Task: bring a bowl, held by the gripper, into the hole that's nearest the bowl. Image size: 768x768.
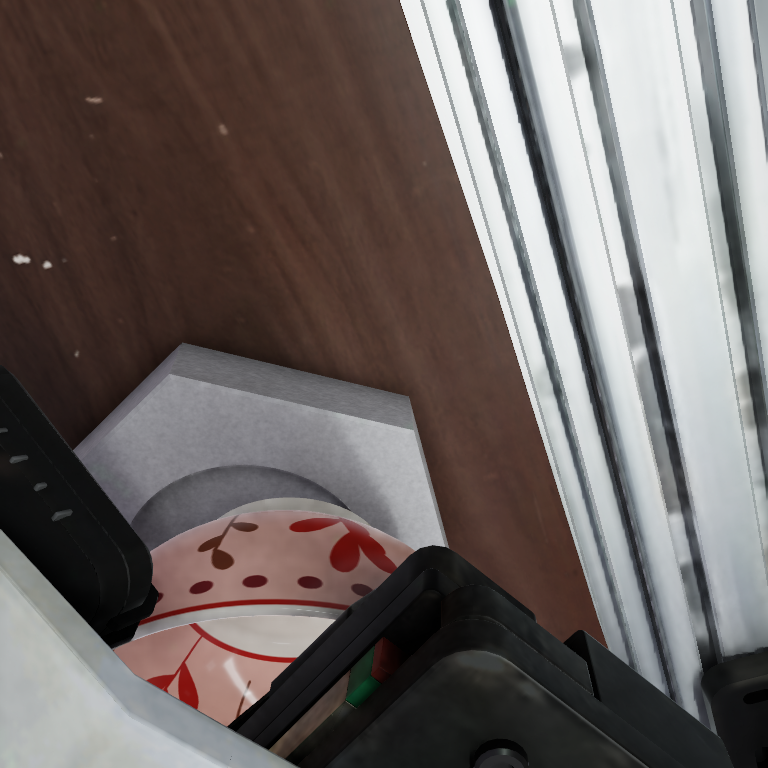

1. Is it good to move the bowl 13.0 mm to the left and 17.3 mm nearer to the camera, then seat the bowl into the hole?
Not yet. That move goes the wrong way. Swing the bowl's back end 13° nearer to the camera, pivoting on its leading end. Shift the bowl 13.0 mm to the left and 17.3 mm further from the camera. Then slide it straight in.
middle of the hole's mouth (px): (248, 570)
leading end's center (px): (292, 561)
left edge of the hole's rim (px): (121, 558)
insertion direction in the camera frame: [-0.04, -0.45, 0.89]
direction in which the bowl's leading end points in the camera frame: [-0.03, -0.64, 0.77]
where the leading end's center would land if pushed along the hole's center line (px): (295, 530)
